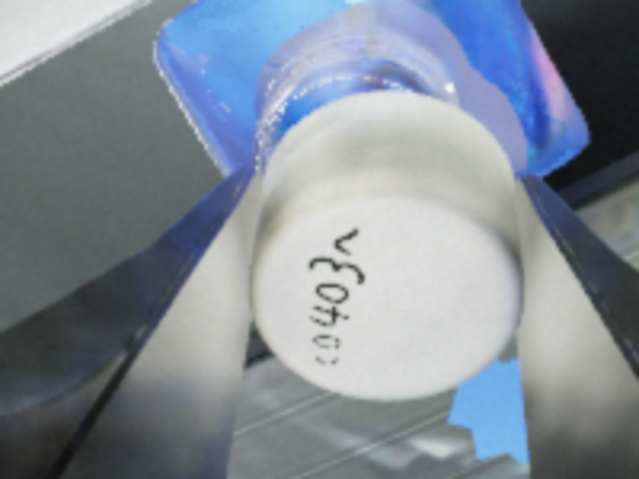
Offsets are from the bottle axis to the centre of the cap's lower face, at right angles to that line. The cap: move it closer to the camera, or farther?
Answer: Closer
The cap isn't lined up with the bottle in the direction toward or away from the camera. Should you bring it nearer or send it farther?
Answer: Nearer
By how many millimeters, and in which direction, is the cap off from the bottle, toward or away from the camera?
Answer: 3 mm away from the camera
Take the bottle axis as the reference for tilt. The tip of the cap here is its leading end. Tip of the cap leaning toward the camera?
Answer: Yes
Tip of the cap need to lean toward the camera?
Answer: No
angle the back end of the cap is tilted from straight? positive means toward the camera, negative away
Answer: -14°
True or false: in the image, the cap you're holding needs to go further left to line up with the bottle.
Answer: True
